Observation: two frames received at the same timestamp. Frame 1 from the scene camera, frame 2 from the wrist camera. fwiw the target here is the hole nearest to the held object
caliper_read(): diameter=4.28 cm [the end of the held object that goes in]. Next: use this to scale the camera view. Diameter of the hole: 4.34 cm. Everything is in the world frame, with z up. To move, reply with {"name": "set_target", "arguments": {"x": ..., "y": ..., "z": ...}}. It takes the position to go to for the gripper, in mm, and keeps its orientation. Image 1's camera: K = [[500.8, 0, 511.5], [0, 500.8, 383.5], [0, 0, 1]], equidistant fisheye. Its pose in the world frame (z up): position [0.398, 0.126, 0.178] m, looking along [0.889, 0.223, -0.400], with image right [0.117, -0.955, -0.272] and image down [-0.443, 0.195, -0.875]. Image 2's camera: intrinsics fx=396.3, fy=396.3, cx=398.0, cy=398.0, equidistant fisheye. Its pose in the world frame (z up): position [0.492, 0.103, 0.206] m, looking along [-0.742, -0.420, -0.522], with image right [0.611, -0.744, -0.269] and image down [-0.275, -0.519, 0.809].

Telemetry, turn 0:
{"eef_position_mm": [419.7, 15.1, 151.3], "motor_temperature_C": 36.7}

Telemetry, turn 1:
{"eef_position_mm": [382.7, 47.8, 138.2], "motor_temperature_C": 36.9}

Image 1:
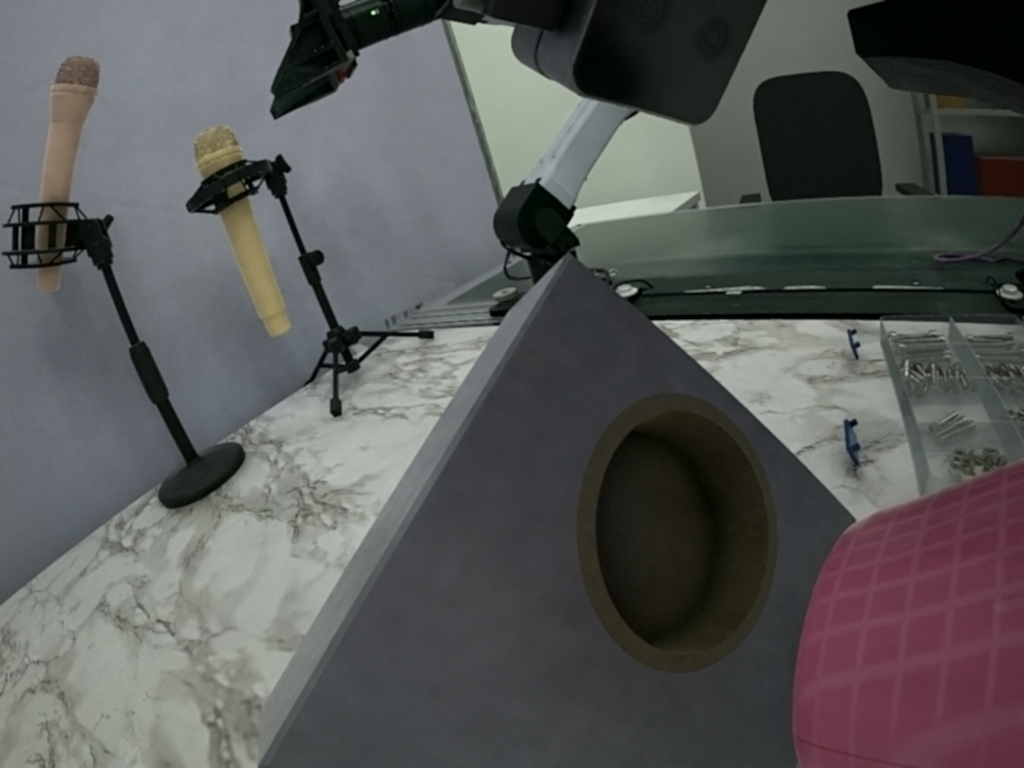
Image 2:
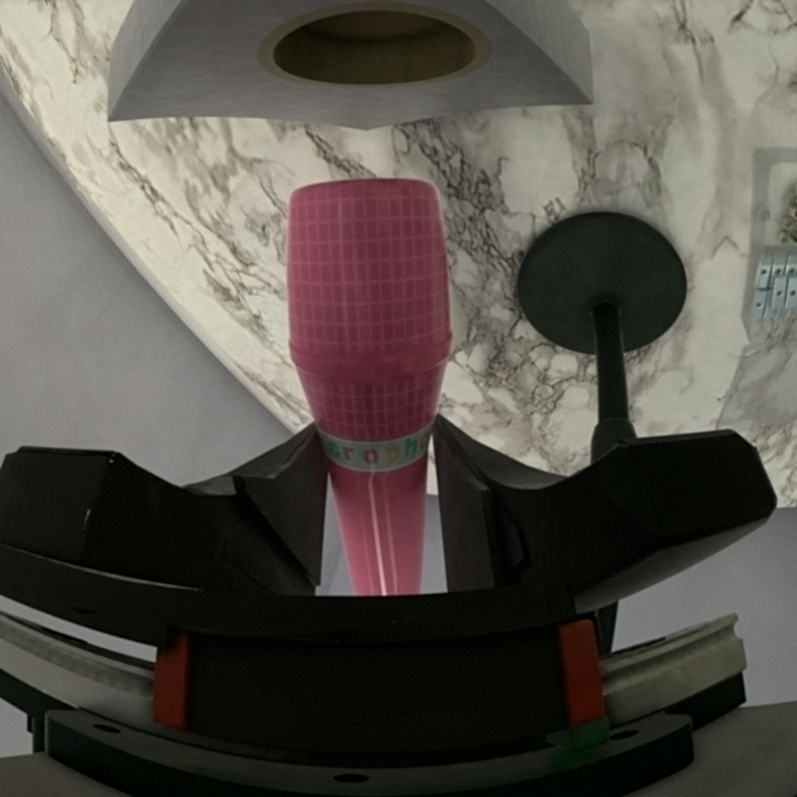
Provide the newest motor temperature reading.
36.9 C
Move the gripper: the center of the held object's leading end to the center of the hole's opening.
{"name": "set_target", "arguments": {"x": 413.4, "y": 66.5, "z": 140.4}}
